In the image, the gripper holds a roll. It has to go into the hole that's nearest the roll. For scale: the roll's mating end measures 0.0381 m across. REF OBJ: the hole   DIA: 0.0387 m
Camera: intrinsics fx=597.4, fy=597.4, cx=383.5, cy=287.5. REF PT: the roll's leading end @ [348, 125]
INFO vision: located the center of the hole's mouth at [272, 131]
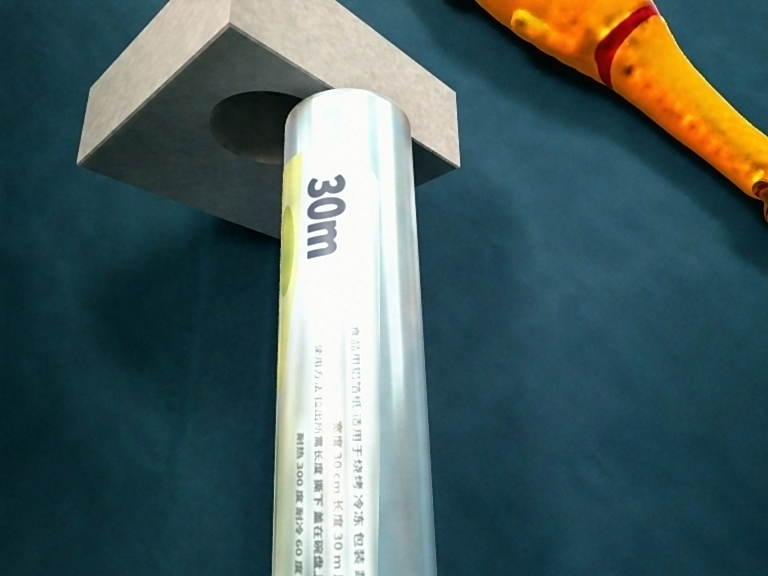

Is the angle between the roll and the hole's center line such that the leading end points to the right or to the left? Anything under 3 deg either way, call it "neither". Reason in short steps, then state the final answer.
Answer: Leading end at [348, 125]
50 mm back along its center line: [350, 278]
If it were straight, that would be at [346, 278]
The difference has a component of 3.6 px to the right
At about 3.62 px/mm, that's 3.6 / 3.62 = 1.0 mm
Its back end leans asin(1.0 / 50) = 1° that way, so its leading end points to the left
So: neither
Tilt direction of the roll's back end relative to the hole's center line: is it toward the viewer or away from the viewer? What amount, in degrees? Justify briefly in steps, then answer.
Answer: Leading end at [348, 125]
50 mm back along its center line: [350, 278]
If it were straight, that would be at [346, 278]
The difference has a component of 0.7 px toward the viewer
At about 1.3 px/mm, that's 0.7 / 1.3 = 0.5 mm
Its back end leans asin(0.5 / 50) = 1° that way, so its leading end points away from the viewer
So: 1 deg toward
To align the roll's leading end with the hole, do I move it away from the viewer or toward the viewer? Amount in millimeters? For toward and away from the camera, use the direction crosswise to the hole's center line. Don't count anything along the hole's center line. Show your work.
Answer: Leading end at [348, 125], hole at [272, 131]
Gap along the axis ≈ 0.5 mm
Pushed straight in, it lands at [348, 123]
Its miss has a component of 12.6 px toward the viewer
Scale that way ≈ 1.9 px/mm
Offset = 12.6 / 1.9 = 6.6 mm
So: 6.6 mm away
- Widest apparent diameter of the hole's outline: 128 px
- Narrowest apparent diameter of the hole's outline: 72 px
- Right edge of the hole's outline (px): [335, 135]
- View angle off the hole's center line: 56 deg
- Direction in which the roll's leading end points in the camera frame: [-0.03, -0.94, 0.34]
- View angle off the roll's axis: 55 deg
